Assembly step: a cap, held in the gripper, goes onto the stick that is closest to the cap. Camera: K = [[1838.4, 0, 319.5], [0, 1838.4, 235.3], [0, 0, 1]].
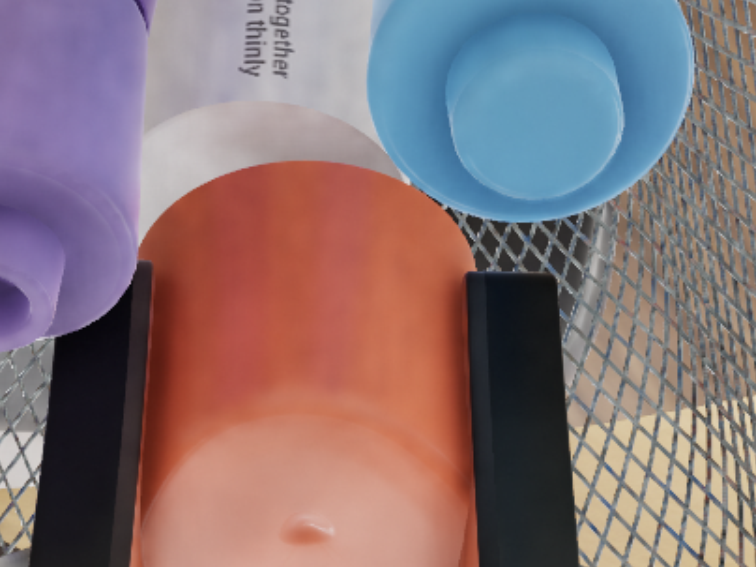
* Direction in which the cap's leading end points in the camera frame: [-0.01, -0.70, 0.72]
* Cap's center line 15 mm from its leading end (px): [305, 428]
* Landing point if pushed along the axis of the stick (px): [306, 192]
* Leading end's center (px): [304, 286]
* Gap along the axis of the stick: 10.8 mm

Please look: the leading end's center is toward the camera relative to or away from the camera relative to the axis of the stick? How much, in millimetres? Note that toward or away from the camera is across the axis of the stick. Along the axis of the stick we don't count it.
2.8 mm toward

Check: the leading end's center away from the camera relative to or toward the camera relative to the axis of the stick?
Toward
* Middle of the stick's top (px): [258, 214]

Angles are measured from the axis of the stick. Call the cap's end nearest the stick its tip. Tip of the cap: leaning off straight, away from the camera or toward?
Away

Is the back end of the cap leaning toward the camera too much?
Yes
